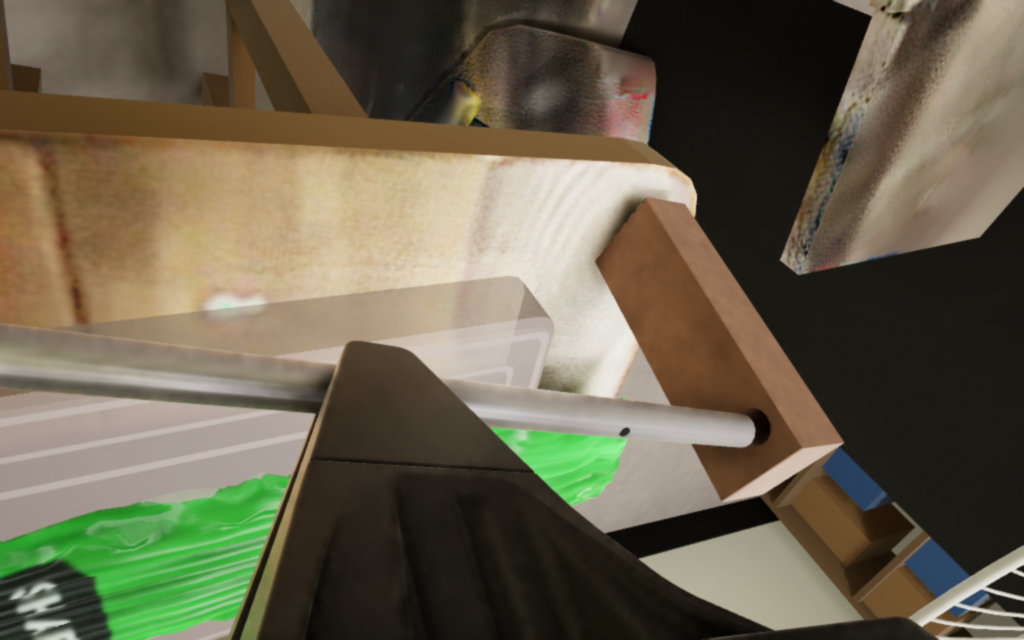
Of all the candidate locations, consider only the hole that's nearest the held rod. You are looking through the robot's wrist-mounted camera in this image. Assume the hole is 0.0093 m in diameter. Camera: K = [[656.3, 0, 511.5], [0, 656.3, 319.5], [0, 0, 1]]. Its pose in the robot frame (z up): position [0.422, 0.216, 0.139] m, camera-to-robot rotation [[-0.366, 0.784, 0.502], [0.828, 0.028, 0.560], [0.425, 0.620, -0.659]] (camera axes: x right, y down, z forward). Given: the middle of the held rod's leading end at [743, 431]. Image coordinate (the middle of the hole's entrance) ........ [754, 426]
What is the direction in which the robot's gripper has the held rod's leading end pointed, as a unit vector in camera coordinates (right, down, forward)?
[0.83, 0.16, 0.54]
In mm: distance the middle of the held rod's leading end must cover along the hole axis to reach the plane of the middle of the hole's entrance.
6.5 mm
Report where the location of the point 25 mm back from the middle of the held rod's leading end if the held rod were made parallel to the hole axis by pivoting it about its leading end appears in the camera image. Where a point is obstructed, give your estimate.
[670, 438]
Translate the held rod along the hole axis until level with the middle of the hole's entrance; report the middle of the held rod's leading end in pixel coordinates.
[760, 429]
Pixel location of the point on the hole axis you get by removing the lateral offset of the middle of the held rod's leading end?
[736, 428]
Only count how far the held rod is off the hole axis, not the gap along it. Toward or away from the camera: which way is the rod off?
Toward the camera
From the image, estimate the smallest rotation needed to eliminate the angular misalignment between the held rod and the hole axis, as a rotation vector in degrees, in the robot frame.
[-5, 0, 5]
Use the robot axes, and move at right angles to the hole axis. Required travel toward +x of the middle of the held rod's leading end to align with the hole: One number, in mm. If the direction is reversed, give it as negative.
+0.9
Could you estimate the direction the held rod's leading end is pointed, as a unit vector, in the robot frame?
[0.09, 0.99, 0.09]
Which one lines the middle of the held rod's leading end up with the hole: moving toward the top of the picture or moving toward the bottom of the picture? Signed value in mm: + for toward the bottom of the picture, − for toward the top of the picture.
-0.8
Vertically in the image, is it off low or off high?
Low
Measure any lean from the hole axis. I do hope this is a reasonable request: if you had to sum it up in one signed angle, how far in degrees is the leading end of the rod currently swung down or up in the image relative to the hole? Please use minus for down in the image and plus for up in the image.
-7°
